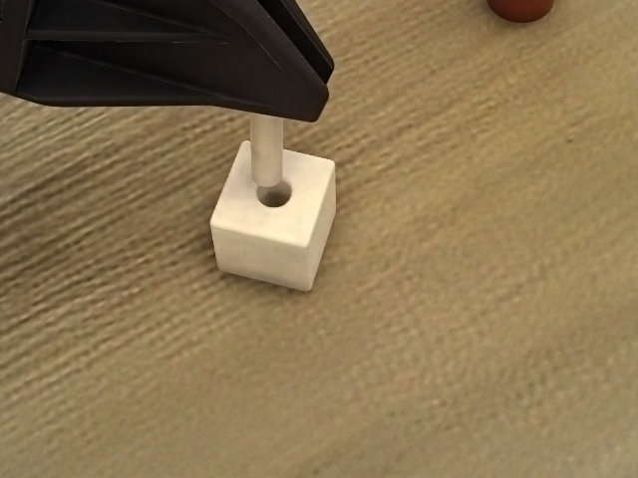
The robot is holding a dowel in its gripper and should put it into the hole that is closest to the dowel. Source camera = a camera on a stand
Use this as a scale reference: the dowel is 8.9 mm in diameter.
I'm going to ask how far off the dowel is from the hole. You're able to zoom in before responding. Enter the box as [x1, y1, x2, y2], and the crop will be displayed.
[200, 80, 340, 220]
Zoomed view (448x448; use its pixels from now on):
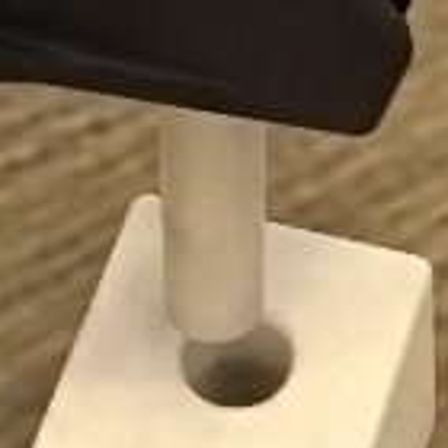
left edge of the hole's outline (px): [178, 361]
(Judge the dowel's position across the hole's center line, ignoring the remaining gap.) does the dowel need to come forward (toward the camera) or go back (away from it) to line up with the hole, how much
forward, 4 mm
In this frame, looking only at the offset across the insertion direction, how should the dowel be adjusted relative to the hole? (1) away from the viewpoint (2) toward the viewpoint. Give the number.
2
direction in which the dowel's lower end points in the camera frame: [-0.03, 0.58, 0.82]
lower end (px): [213, 305]
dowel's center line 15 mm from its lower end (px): [212, 198]
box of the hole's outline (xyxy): [179, 307, 293, 404]
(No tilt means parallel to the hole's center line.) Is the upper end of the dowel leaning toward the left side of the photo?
No
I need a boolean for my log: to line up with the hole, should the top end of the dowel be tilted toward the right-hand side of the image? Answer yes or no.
no
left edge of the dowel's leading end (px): [163, 308]
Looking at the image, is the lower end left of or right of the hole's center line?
left
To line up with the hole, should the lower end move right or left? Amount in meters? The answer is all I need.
0.002 m right
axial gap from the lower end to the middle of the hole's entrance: 0.003 m
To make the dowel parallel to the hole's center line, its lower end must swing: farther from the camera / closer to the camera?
farther
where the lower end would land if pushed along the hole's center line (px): [215, 321]
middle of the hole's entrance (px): [236, 355]
